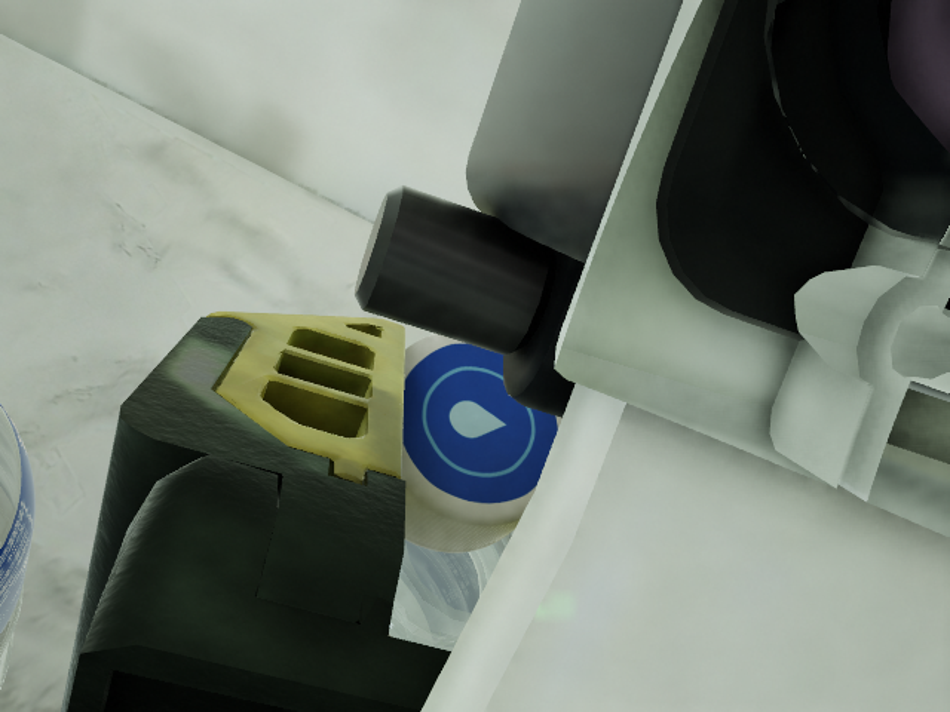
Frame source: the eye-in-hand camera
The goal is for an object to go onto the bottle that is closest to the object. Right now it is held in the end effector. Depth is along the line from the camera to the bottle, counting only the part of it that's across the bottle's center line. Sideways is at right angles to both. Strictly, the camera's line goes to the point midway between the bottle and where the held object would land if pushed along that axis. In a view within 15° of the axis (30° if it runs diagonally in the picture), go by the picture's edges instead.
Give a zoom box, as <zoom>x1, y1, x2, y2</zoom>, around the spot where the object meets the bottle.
<zoom>150, 152, 710, 712</zoom>
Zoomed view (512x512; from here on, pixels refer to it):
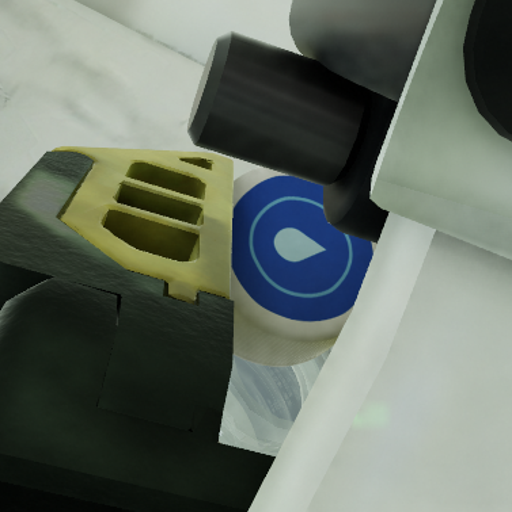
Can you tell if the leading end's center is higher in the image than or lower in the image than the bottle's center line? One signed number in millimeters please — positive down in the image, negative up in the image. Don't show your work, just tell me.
-13
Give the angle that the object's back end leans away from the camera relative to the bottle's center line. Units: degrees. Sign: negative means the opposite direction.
-7
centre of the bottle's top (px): [296, 355]
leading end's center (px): [271, 278]
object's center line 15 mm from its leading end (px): [301, 246]
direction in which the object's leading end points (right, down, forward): [-0.34, 0.42, 0.84]
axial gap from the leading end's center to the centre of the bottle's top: 4 mm
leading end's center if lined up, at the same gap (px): [305, 348]
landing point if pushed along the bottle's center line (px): [263, 286]
